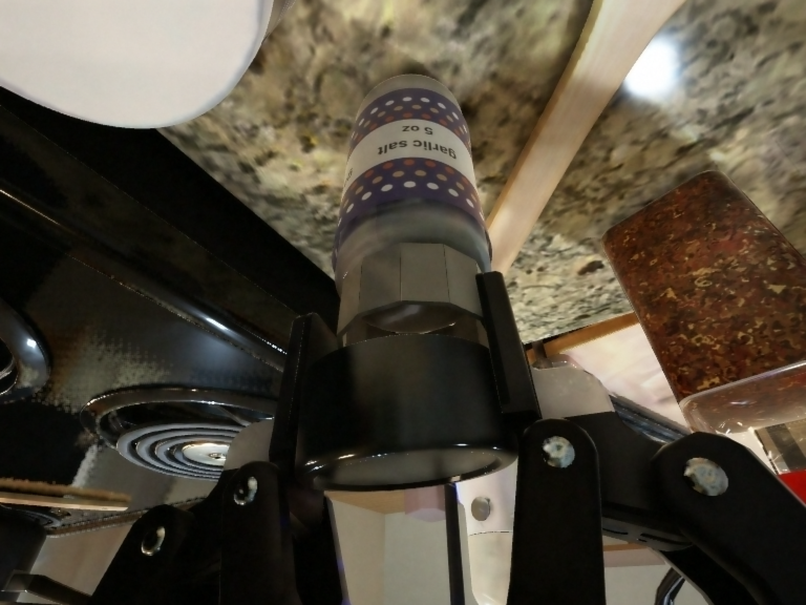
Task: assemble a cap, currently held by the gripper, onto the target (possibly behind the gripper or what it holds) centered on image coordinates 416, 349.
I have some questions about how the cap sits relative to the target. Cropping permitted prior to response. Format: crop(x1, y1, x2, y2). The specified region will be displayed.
crop(200, 260, 540, 600)
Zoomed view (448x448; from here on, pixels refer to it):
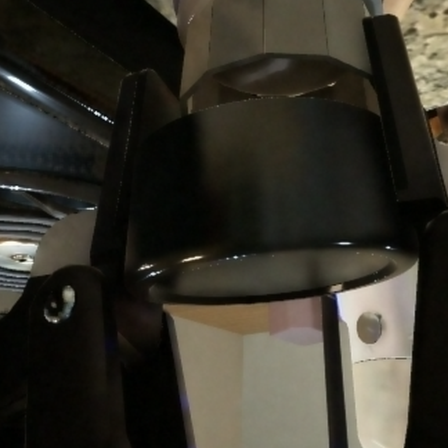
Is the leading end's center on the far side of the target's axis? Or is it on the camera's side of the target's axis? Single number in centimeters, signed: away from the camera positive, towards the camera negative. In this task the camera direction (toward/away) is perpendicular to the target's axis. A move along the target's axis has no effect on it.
-0.1
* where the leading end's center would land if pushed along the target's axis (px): (267, 116)
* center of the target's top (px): (284, 117)
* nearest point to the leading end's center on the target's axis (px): (285, 155)
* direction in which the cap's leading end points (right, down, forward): [-0.06, -0.84, 0.54]
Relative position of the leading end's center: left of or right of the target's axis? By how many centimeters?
left, 0.3 cm
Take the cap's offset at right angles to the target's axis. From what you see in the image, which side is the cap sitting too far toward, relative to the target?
The left
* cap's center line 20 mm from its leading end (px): (275, 276)
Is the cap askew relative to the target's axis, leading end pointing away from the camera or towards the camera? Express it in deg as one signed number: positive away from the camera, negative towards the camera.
-6
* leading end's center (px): (267, 153)
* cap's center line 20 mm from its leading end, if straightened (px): (268, 273)
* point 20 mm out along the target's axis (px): (287, 224)
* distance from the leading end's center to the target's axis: 0.3 cm
